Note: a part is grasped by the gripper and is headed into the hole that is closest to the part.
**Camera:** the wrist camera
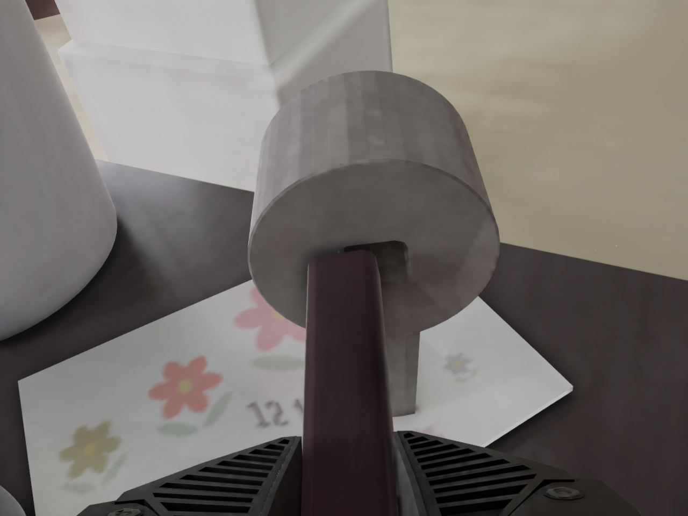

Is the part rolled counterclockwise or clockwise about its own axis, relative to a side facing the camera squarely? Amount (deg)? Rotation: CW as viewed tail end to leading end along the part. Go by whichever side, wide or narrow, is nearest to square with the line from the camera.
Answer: Counterclockwise, 10°
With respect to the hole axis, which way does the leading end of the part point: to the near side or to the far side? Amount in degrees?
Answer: Far side, 1°
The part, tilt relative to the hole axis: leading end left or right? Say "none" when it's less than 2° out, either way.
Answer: none
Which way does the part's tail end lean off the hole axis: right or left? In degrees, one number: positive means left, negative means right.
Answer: 1
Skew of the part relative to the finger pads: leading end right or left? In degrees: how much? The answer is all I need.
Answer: 0°
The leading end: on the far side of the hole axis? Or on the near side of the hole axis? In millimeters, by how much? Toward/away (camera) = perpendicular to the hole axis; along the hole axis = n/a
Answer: Far side, 0.1 mm
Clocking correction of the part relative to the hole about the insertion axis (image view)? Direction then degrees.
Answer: CW 3 deg
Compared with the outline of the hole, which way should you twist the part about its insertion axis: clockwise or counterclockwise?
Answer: Twist it clockwise.
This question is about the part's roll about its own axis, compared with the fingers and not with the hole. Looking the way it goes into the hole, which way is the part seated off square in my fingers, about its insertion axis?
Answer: Counterclockwise
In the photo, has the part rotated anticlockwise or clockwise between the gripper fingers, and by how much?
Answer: It has rotated 8° anticlockwise between the fingers.
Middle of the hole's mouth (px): x=373, y=263
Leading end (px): x=344, y=271
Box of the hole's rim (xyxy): [336, 240, 410, 285]
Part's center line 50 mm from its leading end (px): x=348, y=416
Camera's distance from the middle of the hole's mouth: 18.8 cm
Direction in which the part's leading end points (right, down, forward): [-0.02, -0.69, 0.72]
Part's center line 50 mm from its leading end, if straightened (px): x=350, y=417
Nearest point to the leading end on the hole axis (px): x=374, y=269
